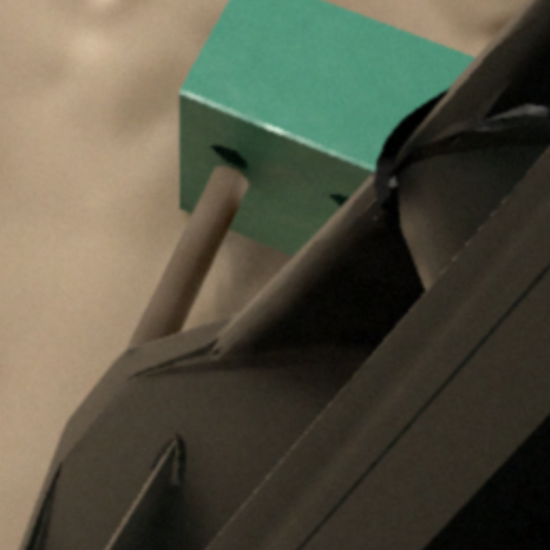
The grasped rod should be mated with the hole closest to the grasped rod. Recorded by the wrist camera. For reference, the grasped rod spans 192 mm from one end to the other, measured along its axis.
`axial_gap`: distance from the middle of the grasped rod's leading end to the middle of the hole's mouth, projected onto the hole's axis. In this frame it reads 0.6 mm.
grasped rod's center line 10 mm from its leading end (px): [202, 243]
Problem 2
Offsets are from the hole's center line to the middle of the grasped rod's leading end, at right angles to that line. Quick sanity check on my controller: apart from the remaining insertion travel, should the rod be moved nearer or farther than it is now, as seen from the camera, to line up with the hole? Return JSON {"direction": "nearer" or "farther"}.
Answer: {"direction": "nearer"}
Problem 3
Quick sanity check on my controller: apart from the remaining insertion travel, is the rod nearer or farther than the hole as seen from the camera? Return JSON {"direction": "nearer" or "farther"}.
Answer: {"direction": "farther"}
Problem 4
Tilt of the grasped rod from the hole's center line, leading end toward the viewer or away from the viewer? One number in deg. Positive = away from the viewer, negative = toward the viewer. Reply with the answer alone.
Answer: 3
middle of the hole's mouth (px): [229, 155]
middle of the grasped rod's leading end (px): [235, 175]
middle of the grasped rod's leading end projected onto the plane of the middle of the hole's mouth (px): [237, 171]
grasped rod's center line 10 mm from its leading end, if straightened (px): [200, 244]
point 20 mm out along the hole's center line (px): [156, 299]
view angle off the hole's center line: 64°
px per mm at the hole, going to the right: 8.3
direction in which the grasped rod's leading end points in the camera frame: [0.39, -0.72, 0.57]
